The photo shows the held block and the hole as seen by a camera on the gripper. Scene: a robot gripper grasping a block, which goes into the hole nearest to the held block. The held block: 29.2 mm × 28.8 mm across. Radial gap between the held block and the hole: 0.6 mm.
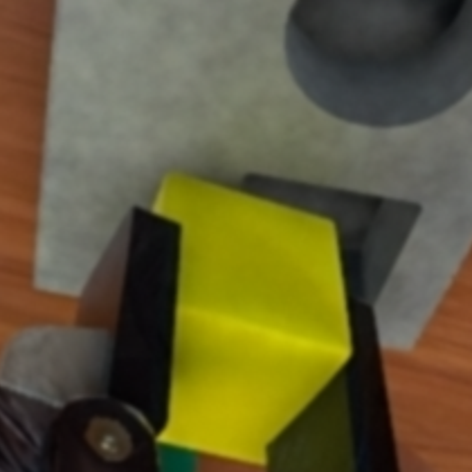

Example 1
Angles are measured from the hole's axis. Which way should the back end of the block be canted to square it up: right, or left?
It should be canted left.
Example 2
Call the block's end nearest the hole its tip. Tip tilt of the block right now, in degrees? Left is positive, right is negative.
+2°
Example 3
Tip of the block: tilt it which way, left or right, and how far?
2° to the right
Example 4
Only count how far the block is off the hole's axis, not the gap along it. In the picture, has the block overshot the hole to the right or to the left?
It has overshot to the left.
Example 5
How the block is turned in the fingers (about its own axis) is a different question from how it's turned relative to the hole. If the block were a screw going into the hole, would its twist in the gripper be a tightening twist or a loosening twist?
It would be a loosening twist of 8 degrees.
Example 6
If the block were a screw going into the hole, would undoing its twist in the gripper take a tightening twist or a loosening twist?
It would take a tightening twist of 8 degrees.
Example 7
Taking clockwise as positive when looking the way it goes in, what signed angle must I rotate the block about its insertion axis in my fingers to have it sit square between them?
8°
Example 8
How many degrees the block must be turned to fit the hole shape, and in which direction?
9° counterclockwise
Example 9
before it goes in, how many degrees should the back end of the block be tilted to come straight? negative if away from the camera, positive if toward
-6°
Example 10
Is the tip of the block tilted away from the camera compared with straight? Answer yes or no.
yes
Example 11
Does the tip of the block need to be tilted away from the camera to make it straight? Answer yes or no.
no
